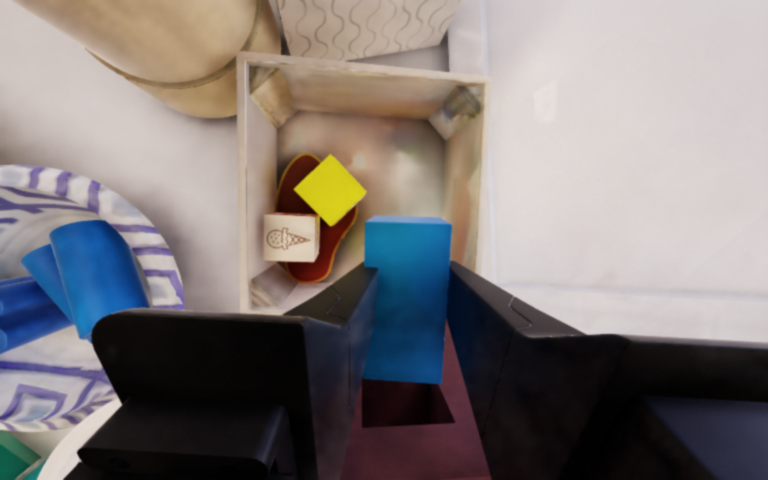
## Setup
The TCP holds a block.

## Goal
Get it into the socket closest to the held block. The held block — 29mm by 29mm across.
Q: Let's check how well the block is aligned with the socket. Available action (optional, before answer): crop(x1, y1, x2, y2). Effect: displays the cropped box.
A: crop(240, 170, 550, 480)
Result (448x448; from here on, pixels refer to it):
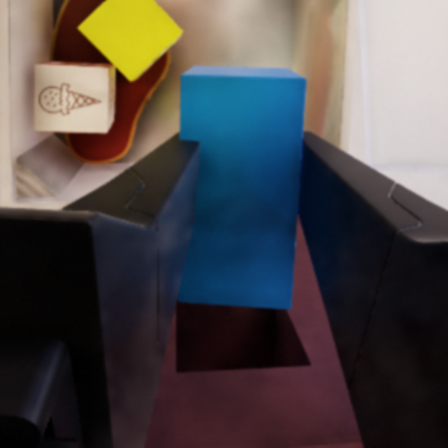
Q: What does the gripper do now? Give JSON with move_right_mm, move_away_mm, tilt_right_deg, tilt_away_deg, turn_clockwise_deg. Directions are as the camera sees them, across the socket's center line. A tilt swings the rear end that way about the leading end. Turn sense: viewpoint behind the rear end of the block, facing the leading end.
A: {"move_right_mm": 0.4, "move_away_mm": -1.6, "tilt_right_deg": -1, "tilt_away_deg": 4, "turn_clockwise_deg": -9}
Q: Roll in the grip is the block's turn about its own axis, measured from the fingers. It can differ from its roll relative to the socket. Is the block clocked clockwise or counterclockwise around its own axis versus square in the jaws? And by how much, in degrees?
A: 3° clockwise
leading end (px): (234, 272)
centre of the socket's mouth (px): (234, 323)
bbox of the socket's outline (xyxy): [175, 288, 311, 372]
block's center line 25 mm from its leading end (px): (237, 191)
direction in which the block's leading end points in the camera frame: [-0.02, 0.99, 0.17]
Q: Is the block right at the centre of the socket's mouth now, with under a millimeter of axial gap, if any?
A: no
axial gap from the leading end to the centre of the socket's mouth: 14.5 mm
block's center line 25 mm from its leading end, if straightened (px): (235, 188)
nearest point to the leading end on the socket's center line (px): (235, 275)
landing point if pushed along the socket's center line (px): (233, 319)
